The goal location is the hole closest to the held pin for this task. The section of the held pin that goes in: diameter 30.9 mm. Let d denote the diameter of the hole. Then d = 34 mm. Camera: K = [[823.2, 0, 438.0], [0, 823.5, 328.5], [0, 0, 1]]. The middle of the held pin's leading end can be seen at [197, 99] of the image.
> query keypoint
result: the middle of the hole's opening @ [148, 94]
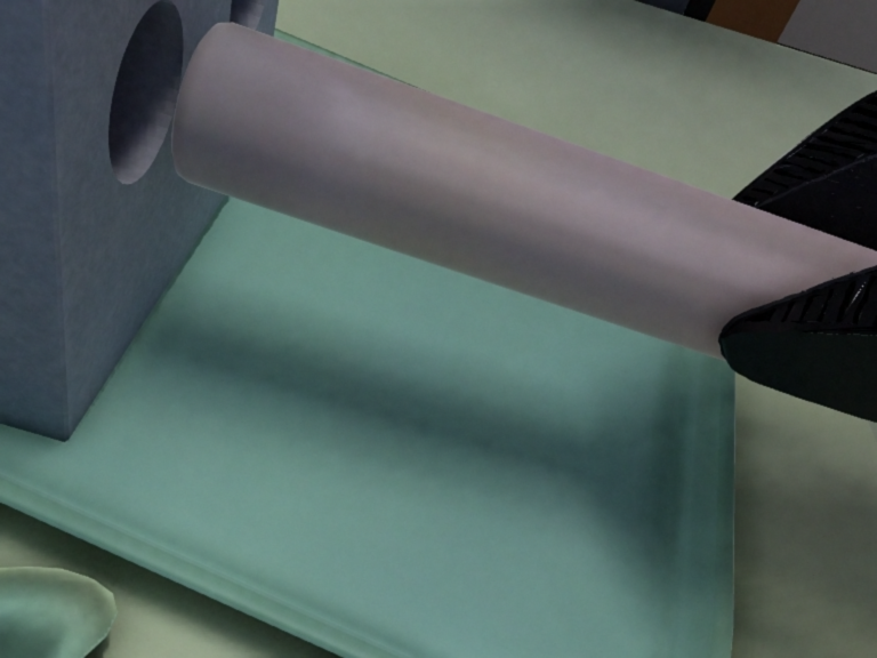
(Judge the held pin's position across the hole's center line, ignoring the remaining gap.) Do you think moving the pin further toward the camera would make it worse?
No
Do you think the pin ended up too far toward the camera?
No
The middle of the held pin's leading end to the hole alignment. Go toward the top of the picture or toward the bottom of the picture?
Down
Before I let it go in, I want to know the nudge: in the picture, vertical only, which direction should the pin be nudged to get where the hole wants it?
Down
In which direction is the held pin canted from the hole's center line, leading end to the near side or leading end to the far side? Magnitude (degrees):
Near side, 1.1 deg
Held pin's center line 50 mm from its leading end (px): [448, 185]
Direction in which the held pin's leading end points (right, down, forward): [-0.95, -0.31, -0.09]
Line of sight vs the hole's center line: 71.5 deg
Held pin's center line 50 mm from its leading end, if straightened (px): [449, 181]
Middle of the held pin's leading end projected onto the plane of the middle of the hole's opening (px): [158, 87]
